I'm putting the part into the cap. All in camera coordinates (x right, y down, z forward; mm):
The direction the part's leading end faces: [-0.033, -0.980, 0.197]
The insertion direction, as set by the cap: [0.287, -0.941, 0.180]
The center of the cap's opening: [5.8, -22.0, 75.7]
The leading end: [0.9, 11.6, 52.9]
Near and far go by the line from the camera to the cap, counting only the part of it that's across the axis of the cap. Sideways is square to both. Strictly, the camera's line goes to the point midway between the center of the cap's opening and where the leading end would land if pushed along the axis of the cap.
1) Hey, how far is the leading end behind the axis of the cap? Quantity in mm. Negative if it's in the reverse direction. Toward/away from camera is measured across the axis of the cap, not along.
-16
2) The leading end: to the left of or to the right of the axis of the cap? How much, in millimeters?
right, 6 mm
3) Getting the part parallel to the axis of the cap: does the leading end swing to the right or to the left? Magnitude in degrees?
right, 19 degrees
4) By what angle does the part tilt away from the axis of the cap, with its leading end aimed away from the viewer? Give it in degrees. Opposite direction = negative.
1
